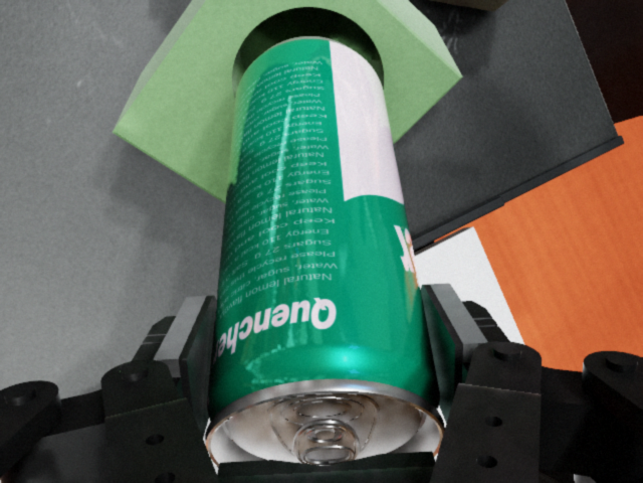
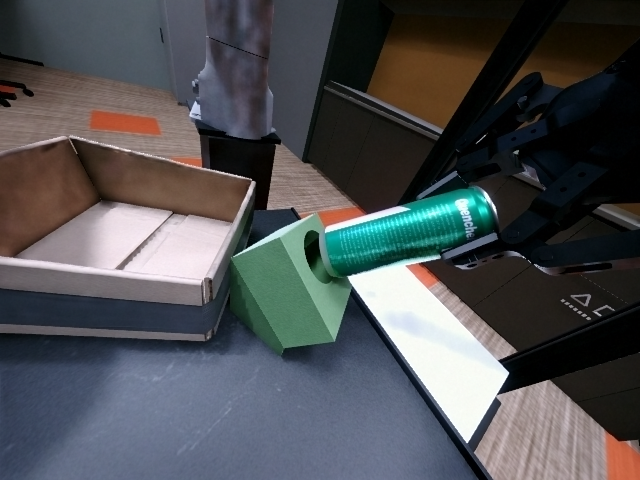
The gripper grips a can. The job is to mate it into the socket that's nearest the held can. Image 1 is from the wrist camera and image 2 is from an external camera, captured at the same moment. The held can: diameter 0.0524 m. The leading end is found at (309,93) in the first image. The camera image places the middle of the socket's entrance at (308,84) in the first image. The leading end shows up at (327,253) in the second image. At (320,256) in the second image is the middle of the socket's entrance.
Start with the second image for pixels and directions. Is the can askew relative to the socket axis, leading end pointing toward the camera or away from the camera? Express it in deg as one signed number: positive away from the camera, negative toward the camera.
-8
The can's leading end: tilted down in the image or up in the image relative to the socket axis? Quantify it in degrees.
5 degrees up
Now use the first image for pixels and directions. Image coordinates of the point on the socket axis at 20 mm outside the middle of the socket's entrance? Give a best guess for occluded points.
(309,108)
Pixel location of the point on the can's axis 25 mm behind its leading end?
(311,137)
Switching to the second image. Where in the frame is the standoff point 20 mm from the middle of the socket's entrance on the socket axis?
(337,250)
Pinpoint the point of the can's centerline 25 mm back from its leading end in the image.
(351,247)
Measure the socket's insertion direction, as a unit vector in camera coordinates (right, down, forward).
[-0.85, 0.33, 0.42]
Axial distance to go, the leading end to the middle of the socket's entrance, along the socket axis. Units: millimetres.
8.5 mm
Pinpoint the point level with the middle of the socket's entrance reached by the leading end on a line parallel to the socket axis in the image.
(320,255)
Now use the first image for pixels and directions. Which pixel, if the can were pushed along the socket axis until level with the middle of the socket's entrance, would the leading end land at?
(309,84)
